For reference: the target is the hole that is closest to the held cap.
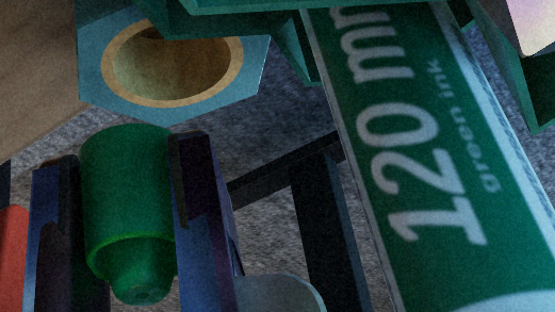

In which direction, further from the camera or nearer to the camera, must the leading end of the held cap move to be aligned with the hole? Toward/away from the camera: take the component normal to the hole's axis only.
nearer
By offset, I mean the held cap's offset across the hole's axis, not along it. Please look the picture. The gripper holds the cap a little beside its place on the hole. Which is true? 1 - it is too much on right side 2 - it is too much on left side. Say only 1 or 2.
2
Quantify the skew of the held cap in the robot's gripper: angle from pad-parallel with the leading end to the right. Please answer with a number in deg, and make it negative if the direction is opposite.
-1
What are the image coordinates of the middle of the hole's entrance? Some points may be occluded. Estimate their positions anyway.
(172, 63)
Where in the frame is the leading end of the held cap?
(131, 155)
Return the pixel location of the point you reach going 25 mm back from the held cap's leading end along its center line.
(141, 285)
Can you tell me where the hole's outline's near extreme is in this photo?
(169, 22)
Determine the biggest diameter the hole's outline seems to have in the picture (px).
118 px
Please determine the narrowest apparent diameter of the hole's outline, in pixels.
77 px
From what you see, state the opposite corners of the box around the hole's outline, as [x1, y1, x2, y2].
[113, 22, 230, 100]
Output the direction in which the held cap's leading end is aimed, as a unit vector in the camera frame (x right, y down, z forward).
[-0.05, -0.77, 0.64]
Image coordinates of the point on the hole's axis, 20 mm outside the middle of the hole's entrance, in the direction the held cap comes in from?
(184, 155)
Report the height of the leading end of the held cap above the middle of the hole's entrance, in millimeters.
13.6 mm
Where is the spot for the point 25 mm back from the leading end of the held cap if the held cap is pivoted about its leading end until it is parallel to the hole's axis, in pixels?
(141, 286)
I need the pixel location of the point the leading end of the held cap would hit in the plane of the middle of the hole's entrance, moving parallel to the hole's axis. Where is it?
(126, 96)
